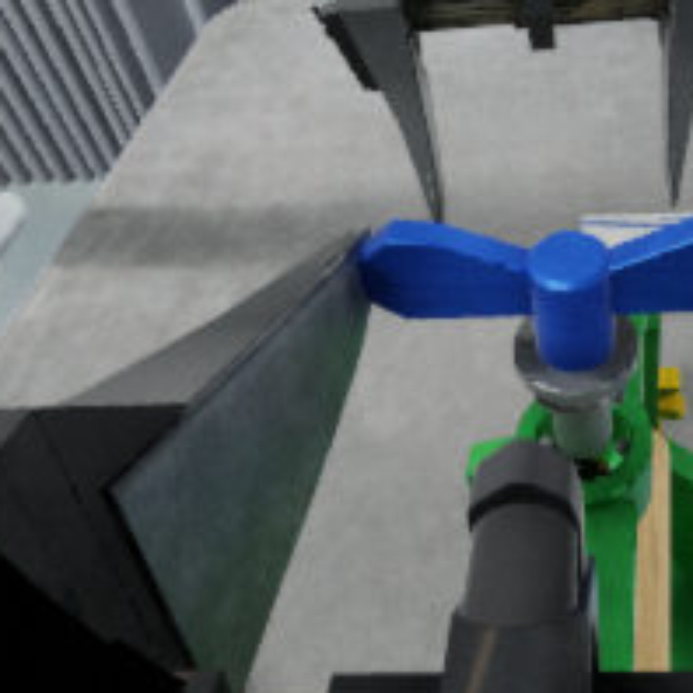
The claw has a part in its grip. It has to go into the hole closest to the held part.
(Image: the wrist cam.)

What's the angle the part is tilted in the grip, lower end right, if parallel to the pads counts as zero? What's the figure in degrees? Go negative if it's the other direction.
+0.6
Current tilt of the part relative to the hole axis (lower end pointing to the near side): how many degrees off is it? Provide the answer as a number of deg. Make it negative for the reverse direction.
+2.2
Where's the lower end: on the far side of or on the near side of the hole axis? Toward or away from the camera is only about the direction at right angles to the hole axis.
Near side
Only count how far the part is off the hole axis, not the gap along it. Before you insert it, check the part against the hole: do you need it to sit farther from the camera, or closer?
Farther
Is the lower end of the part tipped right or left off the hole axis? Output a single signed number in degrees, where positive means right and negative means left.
+0.3
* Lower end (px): [583, 437]
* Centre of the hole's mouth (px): [583, 435]
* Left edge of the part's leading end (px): [555, 439]
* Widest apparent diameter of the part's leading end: 56 px
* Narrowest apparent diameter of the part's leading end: 49 px
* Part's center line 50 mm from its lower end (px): [569, 265]
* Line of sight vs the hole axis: 32.6°
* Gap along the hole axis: 2.7 mm
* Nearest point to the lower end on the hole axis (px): [583, 428]
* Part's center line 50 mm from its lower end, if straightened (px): [571, 273]
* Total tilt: 2.2°
